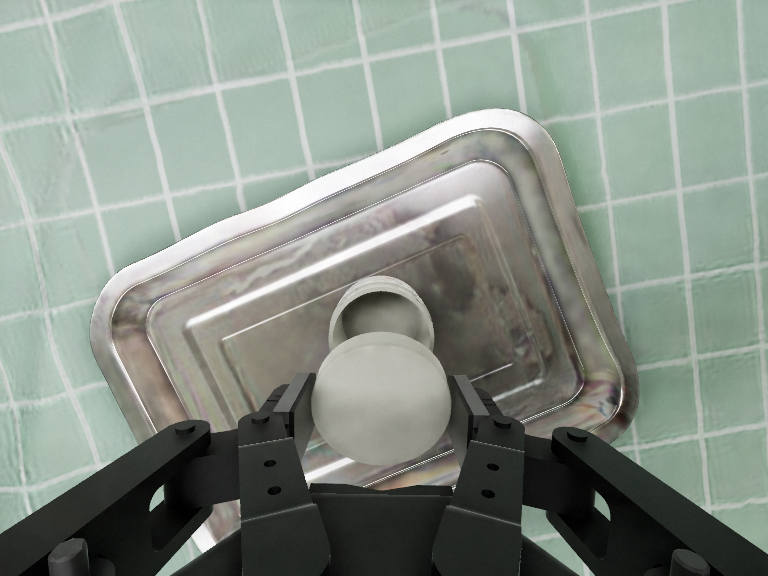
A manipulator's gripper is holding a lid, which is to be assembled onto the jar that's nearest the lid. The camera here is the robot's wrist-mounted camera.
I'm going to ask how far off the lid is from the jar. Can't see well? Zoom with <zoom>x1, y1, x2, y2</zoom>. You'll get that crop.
<zoom>170, 226, 520, 576</zoom>
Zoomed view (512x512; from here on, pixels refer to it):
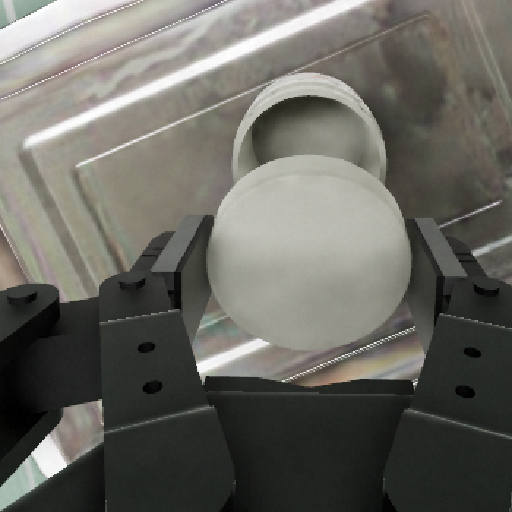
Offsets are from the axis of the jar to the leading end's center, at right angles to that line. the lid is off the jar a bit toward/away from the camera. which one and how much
away, 18 mm
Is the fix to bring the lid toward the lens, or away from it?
Toward the lens, 18 mm.
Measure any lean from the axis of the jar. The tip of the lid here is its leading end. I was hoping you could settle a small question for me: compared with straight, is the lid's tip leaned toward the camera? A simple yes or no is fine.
Yes
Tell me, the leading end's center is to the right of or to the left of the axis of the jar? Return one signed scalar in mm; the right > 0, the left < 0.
-1
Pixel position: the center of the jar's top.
(309, 166)
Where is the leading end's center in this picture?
(309, 242)
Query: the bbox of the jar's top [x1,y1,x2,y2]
[232, 89, 386, 239]
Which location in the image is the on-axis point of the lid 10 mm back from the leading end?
(308, 264)
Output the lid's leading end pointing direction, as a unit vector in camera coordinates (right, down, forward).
[0.00, -0.30, 0.95]
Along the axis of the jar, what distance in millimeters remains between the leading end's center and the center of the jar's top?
Can't tell exactly when looking along the axis: about 10 to 28 mm. A side view would help.
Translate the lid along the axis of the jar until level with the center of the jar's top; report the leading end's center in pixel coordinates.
(308, 225)
